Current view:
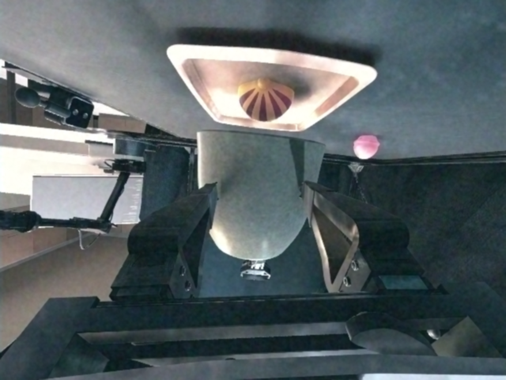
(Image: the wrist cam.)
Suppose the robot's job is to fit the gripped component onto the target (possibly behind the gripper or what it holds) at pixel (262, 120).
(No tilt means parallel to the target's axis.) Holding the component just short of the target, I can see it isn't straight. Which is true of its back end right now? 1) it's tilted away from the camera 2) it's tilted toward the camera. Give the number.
1
